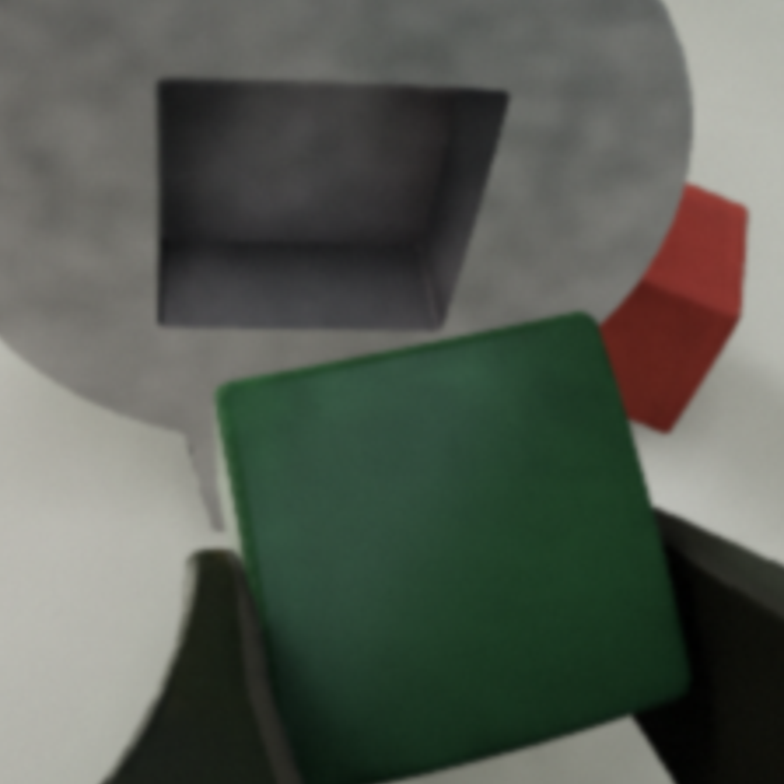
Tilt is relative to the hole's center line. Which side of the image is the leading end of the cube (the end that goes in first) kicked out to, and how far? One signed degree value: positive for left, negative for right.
6°

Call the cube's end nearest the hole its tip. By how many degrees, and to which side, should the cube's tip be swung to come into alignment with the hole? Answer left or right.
6 degrees, right

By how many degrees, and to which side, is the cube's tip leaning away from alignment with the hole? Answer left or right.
6 degrees, left

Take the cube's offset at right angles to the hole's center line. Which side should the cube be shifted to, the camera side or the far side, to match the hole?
The camera side, 8.3 mm.

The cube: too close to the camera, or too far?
Too far

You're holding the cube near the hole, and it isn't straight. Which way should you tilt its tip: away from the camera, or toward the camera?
away

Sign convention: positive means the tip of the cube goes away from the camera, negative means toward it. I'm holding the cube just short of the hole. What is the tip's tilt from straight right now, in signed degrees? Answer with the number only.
-21

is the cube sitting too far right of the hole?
yes

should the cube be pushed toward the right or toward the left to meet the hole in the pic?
toward the left

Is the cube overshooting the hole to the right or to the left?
right
